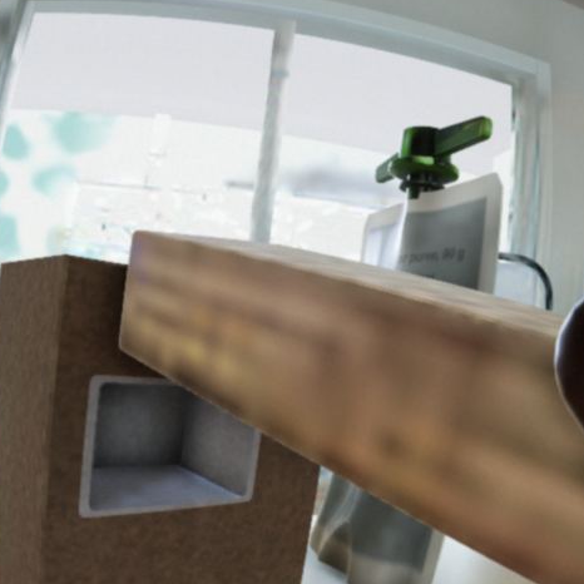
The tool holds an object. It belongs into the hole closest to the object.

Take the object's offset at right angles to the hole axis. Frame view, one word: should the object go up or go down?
down
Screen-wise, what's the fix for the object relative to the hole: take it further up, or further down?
Take it further down on the screen.
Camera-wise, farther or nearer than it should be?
Nearer
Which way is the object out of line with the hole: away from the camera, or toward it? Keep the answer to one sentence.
It is out of line toward the camera.
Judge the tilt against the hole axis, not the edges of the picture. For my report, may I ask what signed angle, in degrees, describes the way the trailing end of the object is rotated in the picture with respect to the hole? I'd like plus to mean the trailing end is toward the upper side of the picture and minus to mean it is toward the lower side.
-9°
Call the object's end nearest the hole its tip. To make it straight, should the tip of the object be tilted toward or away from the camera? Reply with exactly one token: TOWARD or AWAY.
AWAY
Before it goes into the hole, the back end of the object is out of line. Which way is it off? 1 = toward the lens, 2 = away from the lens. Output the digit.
2
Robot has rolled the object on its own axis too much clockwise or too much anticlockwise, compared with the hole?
anticlockwise
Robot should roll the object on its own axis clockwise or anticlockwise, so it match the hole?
clockwise
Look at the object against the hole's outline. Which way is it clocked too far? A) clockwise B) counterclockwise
B
